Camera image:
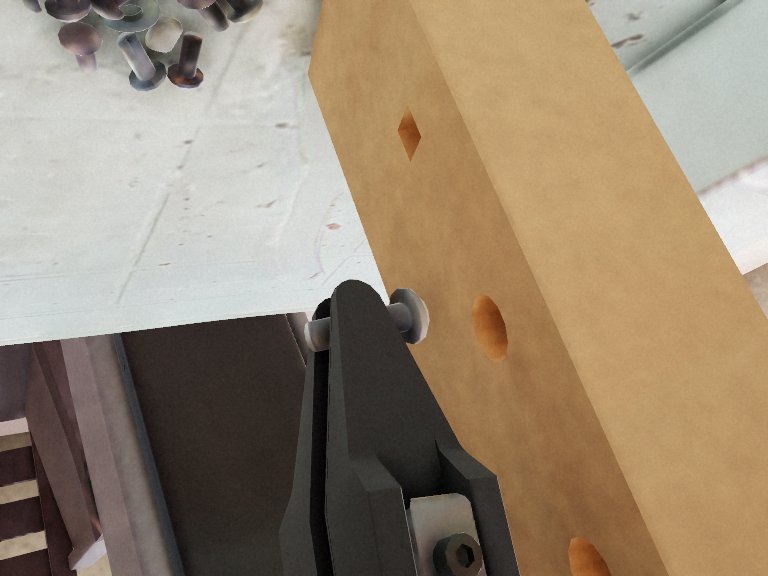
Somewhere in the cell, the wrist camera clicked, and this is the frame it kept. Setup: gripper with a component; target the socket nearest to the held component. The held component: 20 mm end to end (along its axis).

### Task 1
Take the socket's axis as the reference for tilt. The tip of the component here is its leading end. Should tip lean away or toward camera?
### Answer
toward
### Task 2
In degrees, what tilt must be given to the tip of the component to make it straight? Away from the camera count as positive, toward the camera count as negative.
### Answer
-13°
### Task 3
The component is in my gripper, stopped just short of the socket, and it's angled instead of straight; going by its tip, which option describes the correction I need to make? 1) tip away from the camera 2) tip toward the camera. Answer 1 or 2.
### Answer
2
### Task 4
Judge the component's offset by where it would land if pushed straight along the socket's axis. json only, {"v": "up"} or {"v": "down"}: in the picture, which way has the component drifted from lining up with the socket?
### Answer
{"v": "up"}
